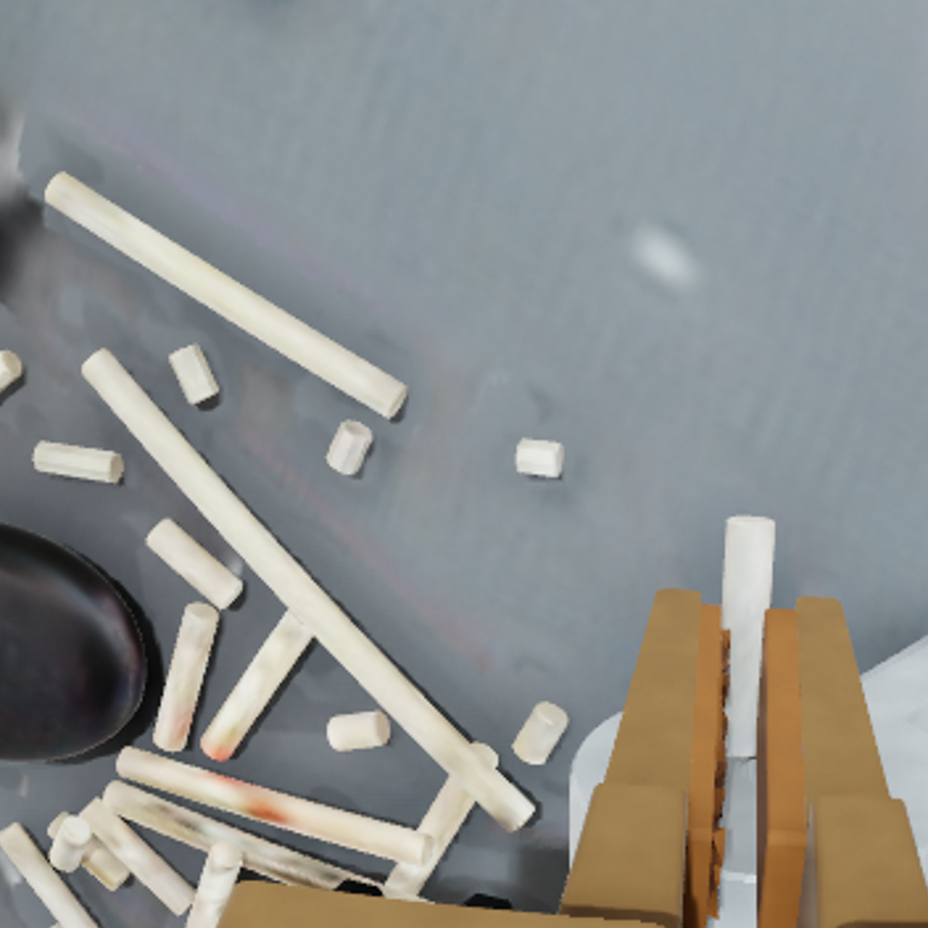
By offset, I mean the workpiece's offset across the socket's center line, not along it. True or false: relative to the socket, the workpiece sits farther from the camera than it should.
True

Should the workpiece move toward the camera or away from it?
toward

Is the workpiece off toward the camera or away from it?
away

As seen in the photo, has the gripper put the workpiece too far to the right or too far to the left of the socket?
It has put it too far to the left.

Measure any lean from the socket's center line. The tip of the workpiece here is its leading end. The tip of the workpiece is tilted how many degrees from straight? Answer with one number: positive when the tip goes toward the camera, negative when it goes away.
+11°

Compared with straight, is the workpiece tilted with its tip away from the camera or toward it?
It's tilted with its tip toward the camera.
